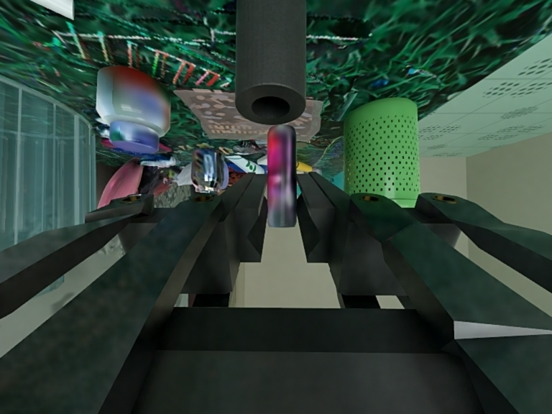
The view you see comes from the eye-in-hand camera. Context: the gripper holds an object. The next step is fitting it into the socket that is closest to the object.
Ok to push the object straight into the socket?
No. Shift the object 7 mm left and 9 mm closer to the camera. Then slide it straight in.
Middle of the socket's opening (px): x=270, y=108
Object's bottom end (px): x=281, y=130
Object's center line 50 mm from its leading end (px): x=281, y=211
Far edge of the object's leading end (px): x=281, y=136
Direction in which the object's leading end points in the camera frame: [0.00, -1.00, 0.04]
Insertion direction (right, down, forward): [0.01, -1.00, 0.03]
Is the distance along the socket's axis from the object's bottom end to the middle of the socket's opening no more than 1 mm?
No
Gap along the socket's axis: 8 mm
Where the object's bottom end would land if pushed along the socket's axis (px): x=281, y=117
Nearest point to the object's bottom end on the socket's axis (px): x=270, y=123
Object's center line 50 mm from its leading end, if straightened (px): x=281, y=211
